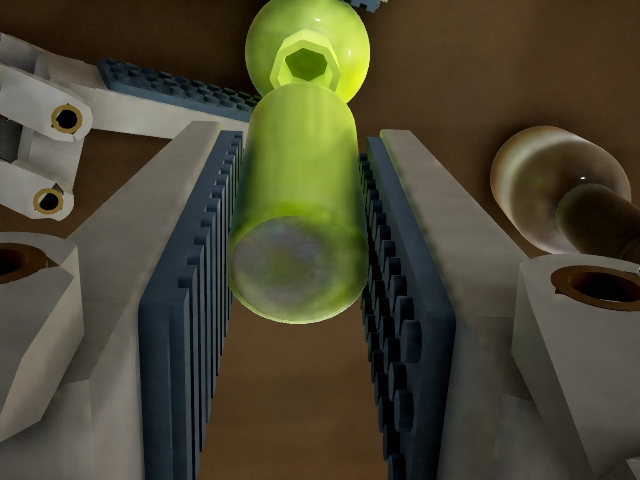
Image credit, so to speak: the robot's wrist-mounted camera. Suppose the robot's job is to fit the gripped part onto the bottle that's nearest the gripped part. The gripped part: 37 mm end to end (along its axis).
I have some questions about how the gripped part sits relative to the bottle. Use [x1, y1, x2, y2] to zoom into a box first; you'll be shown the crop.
[170, 0, 470, 300]
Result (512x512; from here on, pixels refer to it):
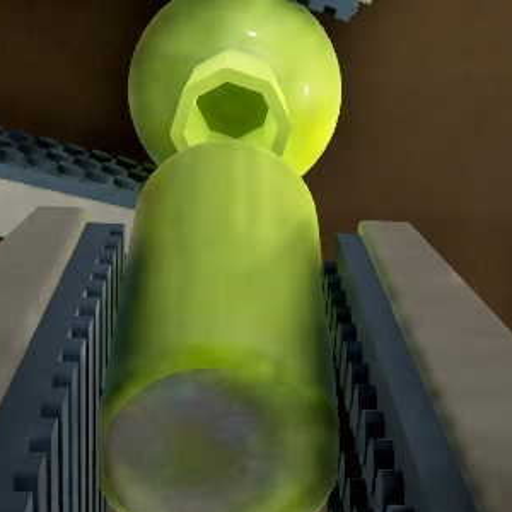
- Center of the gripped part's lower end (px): (226, 222)
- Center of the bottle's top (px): (230, 129)
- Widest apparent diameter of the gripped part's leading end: 182 px
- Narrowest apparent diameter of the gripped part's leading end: 164 px
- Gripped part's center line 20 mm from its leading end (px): (221, 335)
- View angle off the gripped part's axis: 26°
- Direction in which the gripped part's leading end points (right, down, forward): [0.00, -0.57, 0.82]
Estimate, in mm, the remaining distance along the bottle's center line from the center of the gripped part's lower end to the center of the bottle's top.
Hard to tell from nearly end-on: probably 17 to 32 mm. A side view would settle it.
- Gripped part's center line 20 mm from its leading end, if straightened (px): (223, 270)
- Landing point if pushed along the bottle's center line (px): (228, 187)
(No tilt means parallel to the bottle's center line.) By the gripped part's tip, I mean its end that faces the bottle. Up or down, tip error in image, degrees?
Up 16°
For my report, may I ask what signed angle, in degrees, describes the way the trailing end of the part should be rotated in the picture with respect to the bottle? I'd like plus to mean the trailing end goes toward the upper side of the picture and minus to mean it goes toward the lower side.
+16°
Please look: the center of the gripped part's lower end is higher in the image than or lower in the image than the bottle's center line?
Lower
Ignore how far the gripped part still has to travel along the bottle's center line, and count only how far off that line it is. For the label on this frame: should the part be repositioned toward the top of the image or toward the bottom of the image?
Top
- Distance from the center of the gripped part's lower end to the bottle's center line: 6 mm
